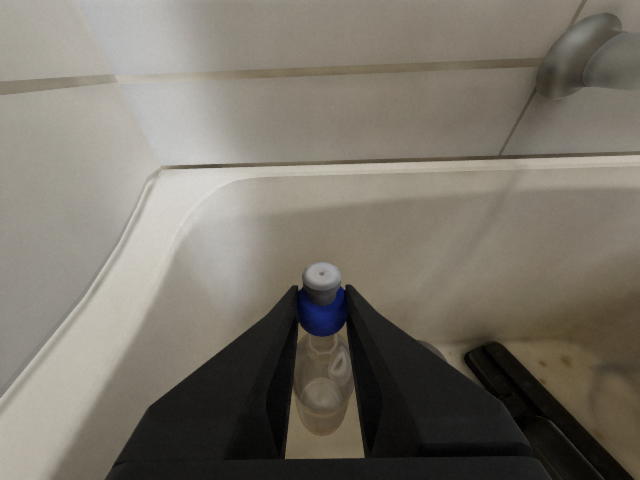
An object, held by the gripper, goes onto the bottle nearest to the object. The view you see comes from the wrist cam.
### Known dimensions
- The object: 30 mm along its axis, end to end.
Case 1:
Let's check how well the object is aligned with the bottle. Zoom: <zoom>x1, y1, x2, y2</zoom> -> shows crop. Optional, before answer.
<zoom>250, 280, 420, 450</zoom>
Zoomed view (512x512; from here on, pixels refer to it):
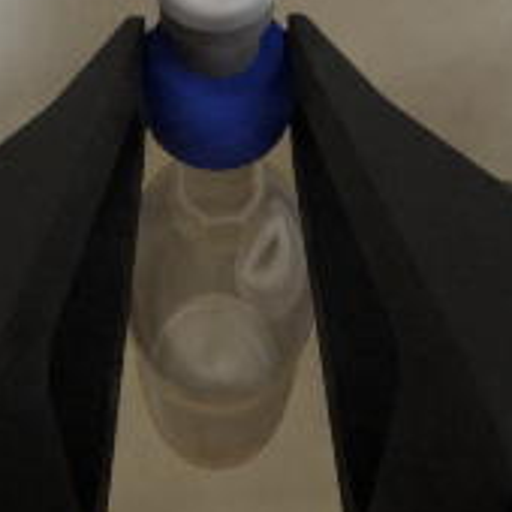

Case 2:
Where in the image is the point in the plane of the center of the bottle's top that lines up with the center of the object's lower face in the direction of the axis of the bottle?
(216, 200)

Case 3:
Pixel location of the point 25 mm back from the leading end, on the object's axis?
(216, 4)

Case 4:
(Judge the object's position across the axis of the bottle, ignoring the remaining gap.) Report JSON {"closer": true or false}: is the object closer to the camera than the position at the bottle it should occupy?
{"closer": true}

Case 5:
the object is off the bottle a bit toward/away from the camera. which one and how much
toward, 5.0 mm

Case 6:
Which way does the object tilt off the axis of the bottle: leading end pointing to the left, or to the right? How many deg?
Right, 1°

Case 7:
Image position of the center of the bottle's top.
(219, 178)

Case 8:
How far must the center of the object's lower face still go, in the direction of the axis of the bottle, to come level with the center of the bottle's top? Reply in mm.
42.3 mm

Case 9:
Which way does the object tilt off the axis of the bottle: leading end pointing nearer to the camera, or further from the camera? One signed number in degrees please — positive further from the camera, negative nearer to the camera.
-6

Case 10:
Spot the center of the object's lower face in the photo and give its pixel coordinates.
(217, 101)

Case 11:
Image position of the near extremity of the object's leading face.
(216, 170)

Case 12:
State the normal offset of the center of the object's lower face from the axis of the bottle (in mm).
5.0 mm
